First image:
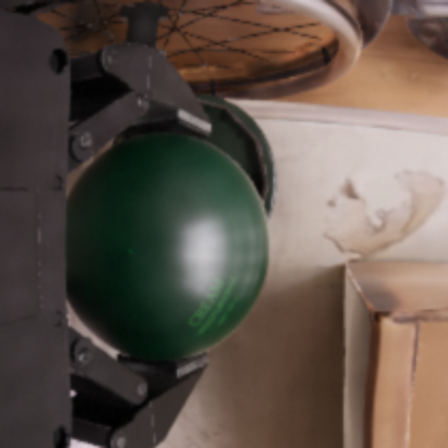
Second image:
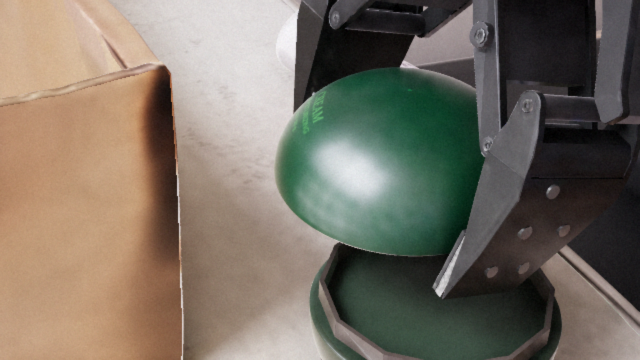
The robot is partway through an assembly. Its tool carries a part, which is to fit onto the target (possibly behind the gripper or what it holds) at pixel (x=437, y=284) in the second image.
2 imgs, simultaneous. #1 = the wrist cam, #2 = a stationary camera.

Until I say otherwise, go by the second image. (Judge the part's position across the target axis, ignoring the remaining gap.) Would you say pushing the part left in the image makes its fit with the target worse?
Yes
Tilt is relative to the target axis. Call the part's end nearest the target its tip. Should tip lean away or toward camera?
toward
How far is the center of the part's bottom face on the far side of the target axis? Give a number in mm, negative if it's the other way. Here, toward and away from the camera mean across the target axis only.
16.9
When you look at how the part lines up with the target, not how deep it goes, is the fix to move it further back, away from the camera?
No
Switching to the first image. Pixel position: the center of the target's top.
[179, 184]
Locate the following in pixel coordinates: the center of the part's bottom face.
[160, 247]
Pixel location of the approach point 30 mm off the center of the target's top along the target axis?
[154, 179]
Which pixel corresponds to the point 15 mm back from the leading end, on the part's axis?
[146, 248]
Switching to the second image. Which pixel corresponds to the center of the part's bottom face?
[401, 173]
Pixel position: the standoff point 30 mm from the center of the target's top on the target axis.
[449, 202]
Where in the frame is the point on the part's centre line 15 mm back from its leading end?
[405, 132]
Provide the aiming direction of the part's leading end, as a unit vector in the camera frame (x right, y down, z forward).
[-0.04, 0.80, 0.61]
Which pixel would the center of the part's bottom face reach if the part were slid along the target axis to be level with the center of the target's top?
[393, 244]
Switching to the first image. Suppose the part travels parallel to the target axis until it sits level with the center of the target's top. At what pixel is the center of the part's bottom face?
[181, 241]
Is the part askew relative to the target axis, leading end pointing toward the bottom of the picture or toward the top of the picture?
down
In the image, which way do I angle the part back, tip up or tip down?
Tip up
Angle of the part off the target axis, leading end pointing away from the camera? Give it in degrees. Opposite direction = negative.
2
